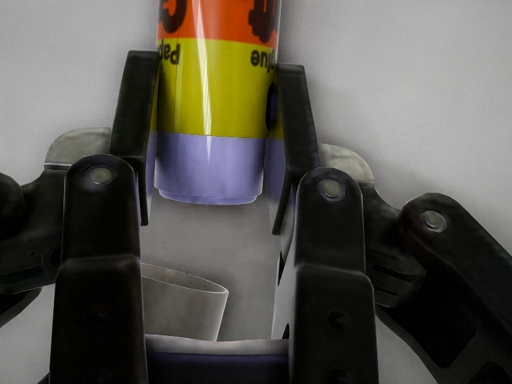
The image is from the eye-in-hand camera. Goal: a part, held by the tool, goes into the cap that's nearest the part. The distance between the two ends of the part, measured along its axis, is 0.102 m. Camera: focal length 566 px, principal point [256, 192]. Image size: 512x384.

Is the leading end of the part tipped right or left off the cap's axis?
right

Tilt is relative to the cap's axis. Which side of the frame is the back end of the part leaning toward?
Left

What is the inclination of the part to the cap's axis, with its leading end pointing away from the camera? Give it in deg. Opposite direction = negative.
10

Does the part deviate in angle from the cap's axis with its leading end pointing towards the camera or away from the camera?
away
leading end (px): [208, 196]
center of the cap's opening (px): [172, 276]
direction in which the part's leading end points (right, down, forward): [-0.07, 0.99, 0.14]
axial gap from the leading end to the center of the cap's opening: 21 mm
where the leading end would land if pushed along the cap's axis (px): [185, 279]
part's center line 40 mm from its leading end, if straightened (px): [249, 45]
